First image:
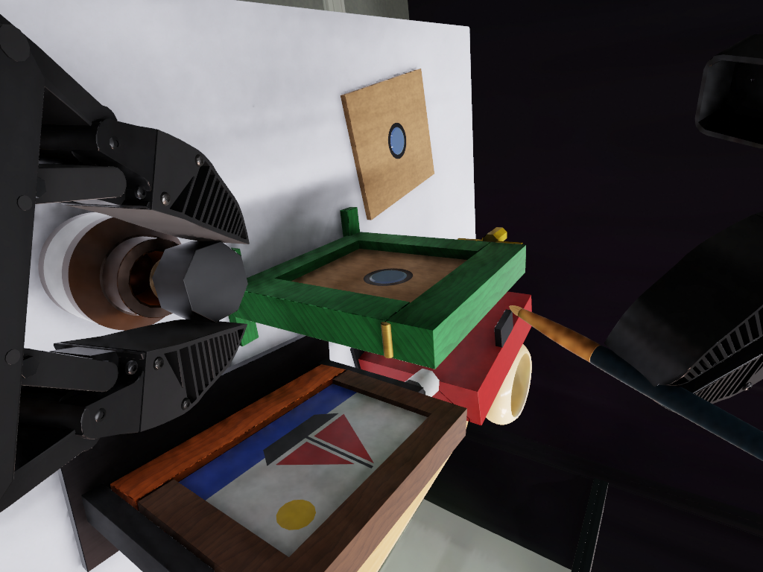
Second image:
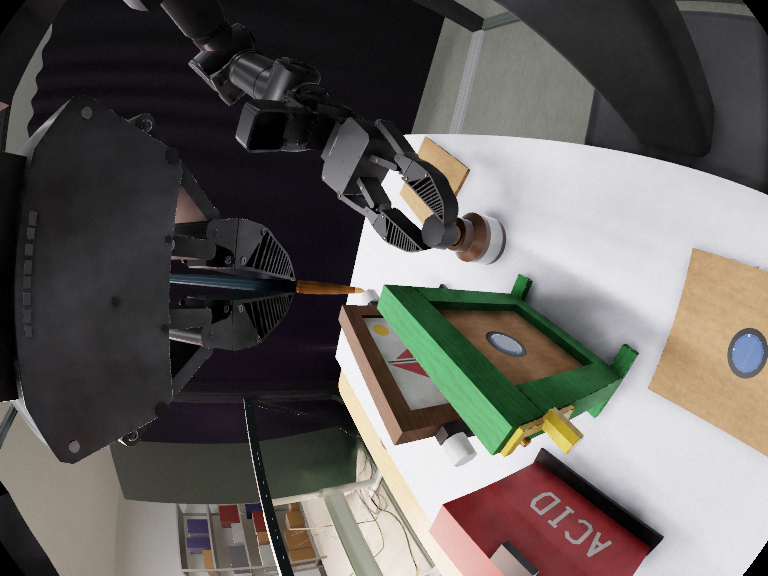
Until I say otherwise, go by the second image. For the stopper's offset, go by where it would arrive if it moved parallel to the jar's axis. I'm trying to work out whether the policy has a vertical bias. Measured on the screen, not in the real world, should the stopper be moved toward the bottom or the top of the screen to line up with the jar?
Top
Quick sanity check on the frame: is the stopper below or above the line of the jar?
Below
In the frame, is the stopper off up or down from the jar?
down
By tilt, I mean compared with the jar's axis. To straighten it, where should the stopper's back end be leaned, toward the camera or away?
It should be leaned away from the camera.
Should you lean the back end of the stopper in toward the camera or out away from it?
away
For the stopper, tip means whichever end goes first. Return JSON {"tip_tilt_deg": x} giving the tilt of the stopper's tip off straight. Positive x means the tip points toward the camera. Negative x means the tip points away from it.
{"tip_tilt_deg": -7.3}
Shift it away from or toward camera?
Away
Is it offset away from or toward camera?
Toward
